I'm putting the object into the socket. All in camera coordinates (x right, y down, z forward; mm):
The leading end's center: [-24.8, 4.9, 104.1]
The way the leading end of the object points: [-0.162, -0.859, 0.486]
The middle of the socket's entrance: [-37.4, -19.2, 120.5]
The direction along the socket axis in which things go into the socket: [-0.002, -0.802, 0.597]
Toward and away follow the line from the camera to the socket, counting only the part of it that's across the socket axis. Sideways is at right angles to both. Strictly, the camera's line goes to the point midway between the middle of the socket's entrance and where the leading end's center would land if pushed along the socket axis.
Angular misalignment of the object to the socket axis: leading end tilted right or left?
left
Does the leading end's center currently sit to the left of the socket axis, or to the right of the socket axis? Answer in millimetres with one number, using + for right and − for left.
12.2
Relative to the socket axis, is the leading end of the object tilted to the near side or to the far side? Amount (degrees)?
4 degrees to the near side
